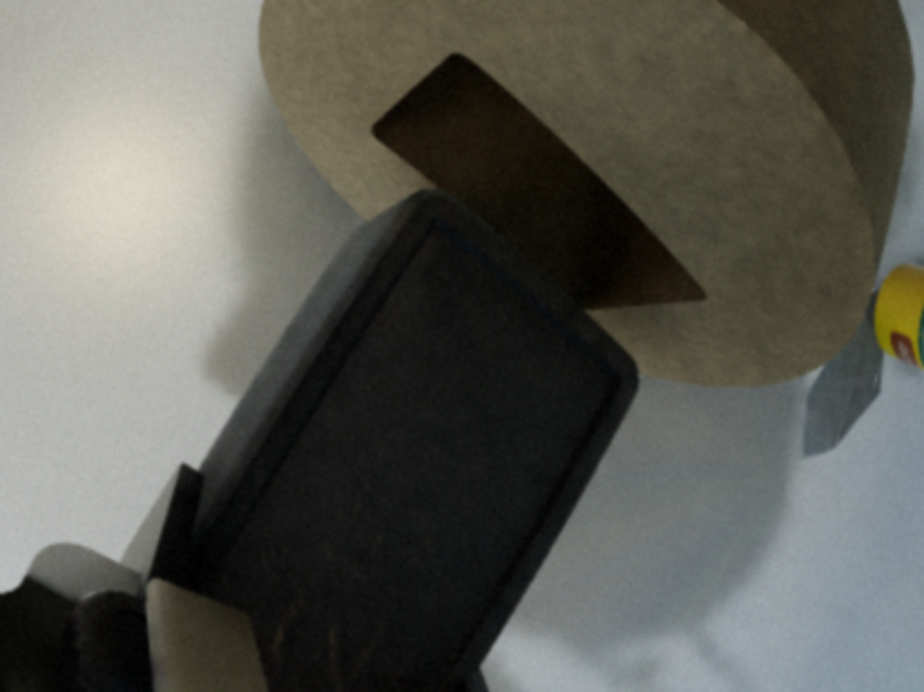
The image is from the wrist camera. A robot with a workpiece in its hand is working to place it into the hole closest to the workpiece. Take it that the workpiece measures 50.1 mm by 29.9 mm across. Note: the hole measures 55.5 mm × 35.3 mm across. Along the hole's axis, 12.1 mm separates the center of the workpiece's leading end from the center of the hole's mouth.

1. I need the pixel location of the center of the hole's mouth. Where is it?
(534, 204)
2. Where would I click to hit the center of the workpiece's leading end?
(505, 286)
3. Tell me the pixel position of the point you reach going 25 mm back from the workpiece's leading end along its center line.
(430, 407)
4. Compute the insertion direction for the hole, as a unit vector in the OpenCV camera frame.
[0.51, -0.86, 0.07]
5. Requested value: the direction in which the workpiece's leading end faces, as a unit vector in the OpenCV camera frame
[0.52, -0.85, 0.05]
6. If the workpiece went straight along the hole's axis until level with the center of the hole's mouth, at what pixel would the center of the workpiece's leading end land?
(536, 233)
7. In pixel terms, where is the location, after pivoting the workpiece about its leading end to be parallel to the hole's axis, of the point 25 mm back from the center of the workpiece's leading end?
(432, 408)
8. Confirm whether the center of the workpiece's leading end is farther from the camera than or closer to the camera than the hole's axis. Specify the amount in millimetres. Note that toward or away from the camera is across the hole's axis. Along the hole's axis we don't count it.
8.7 mm farther
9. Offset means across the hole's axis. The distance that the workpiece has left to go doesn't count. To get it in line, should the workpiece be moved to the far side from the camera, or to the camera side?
To the camera side, 8.7 mm.
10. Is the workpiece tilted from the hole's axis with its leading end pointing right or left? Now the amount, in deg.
1° right
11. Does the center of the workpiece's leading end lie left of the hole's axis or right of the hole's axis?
right
